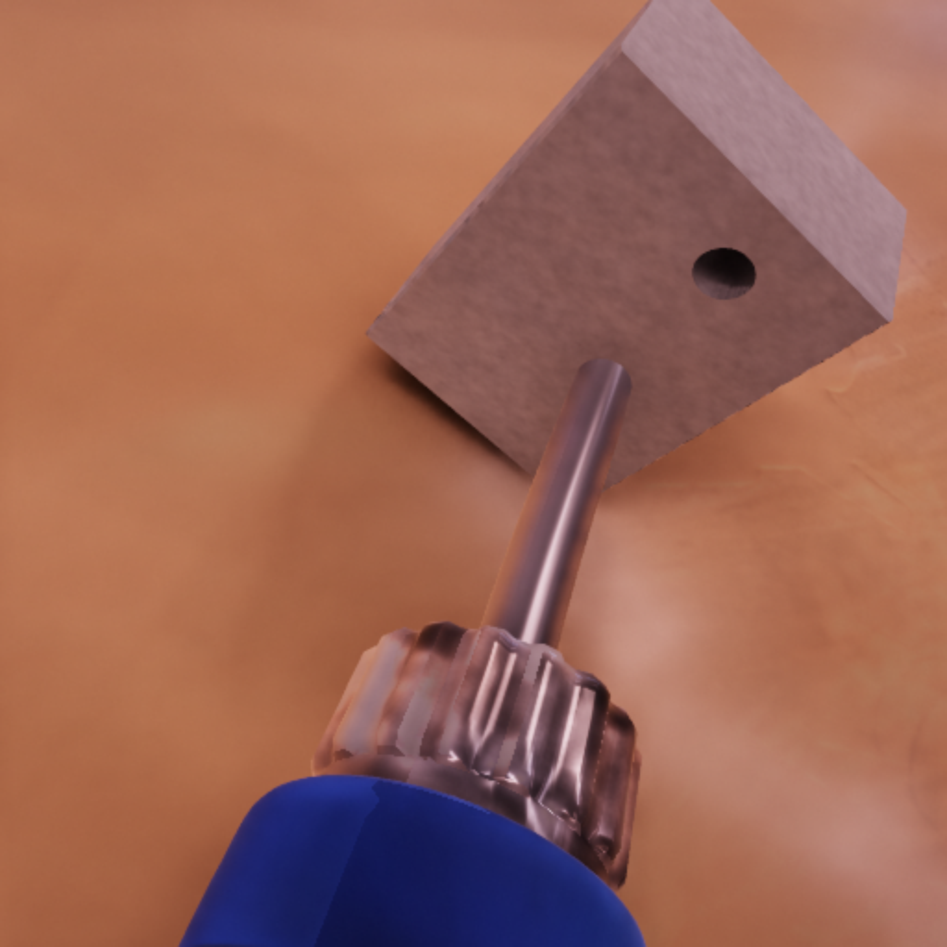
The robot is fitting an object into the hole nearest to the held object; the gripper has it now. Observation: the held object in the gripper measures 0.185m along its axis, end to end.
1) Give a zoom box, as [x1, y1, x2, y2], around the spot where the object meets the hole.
[520, 170, 880, 530]
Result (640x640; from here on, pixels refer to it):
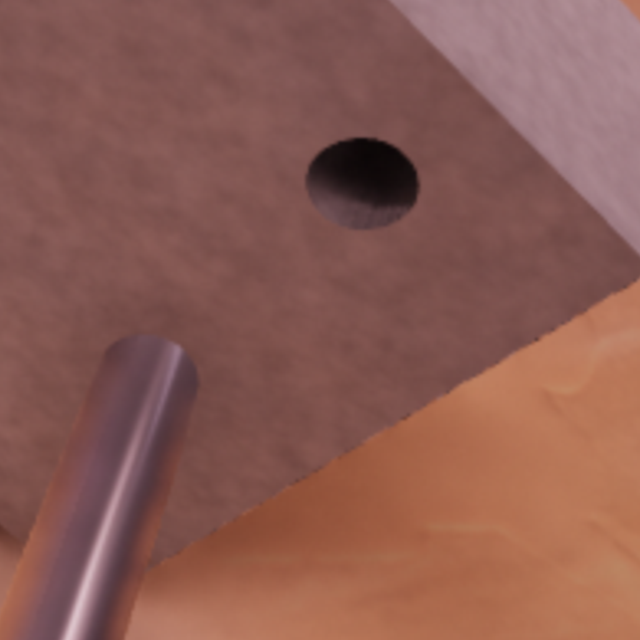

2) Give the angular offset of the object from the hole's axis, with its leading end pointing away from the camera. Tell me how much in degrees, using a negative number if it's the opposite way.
+4

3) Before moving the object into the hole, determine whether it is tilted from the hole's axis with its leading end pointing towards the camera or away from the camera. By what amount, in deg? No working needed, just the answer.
away, 4 degrees

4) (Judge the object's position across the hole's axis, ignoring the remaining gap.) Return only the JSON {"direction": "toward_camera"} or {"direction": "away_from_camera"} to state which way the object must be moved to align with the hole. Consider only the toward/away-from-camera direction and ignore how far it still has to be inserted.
{"direction": "toward_camera"}

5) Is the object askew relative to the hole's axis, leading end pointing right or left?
left

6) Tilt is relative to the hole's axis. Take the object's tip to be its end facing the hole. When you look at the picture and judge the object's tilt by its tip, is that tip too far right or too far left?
The tip is too far left.

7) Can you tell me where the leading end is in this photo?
(148, 376)

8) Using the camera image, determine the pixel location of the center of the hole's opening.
(361, 185)

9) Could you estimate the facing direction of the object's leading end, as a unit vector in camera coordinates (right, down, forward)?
[0.28, -0.65, 0.70]

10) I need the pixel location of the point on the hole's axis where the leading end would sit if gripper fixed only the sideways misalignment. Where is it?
(290, 379)

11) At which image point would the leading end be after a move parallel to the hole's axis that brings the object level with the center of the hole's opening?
(234, 189)
